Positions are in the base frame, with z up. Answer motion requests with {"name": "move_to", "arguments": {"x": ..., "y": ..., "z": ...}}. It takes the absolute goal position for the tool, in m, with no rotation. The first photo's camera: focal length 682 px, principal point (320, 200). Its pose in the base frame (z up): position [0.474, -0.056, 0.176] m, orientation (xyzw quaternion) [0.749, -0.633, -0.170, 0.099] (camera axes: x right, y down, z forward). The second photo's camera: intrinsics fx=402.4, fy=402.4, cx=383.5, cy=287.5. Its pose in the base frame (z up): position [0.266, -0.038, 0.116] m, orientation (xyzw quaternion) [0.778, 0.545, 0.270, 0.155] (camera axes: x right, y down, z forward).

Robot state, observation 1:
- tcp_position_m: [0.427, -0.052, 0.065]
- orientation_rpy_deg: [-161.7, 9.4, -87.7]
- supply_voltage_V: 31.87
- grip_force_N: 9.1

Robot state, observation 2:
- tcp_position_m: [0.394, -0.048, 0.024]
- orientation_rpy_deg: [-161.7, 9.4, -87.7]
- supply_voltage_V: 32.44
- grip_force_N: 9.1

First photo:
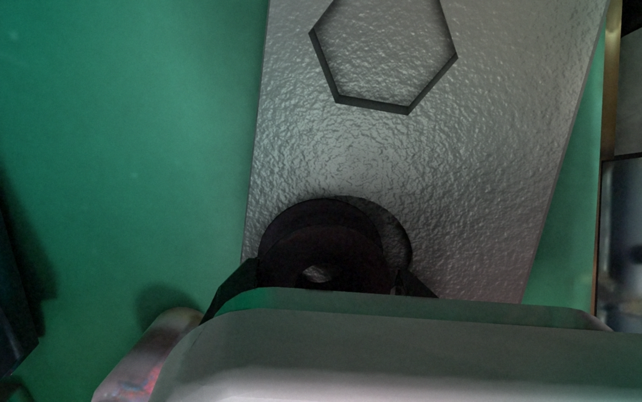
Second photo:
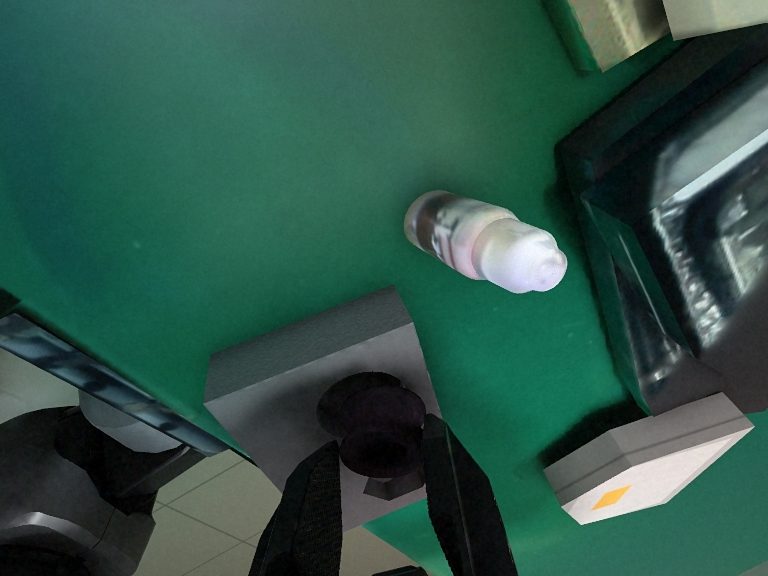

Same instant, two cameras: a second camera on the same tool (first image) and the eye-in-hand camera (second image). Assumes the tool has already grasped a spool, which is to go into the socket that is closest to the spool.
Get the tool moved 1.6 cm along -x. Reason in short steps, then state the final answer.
Now at [0.394, -0.048, 0.024]
Move by [-0.016, 0.000, 0.000]
x: 0.394 - 0.016 = 0.378
y: -0.048 + 0.000 = -0.048
z: 0.024 + 0.000 = 0.024
So: {"name": "move_to", "arguments": {"x": 0.378, "y": -0.048, "z": 0.024}}
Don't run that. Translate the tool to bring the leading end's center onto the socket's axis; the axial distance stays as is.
{"name": "move_to", "arguments": {"x": 0.392, "y": -0.054, "z": 0.024}}
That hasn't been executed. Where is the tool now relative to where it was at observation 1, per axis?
[-0.033, 0.004, -0.041]
